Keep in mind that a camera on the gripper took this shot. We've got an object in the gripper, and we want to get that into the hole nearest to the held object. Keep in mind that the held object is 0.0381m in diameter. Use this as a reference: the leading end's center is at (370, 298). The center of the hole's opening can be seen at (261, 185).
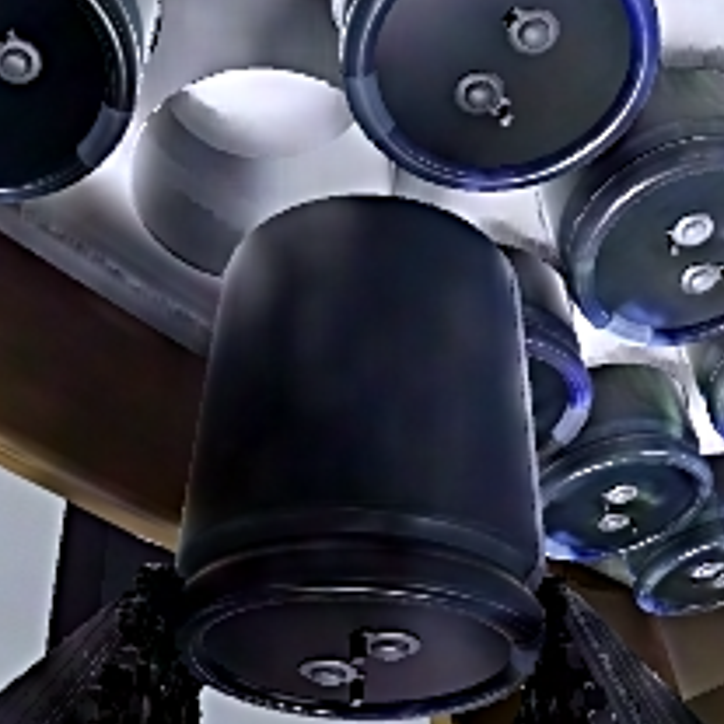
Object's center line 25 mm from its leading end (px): (364, 460)
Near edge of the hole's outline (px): (254, 70)
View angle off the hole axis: 37°
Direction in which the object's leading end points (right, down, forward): [-0.01, -0.67, 0.75]
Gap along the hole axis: 24.8 mm
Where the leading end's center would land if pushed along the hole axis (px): (359, 182)
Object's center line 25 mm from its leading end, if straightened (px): (385, 453)
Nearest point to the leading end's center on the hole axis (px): (256, 301)

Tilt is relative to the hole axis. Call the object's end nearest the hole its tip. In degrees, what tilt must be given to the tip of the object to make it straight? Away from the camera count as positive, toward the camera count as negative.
+3°

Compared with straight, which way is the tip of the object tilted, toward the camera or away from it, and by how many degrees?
Toward the camera, 3°

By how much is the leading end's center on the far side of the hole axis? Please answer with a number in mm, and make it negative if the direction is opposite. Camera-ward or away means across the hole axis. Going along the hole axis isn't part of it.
0.1
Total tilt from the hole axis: 6°
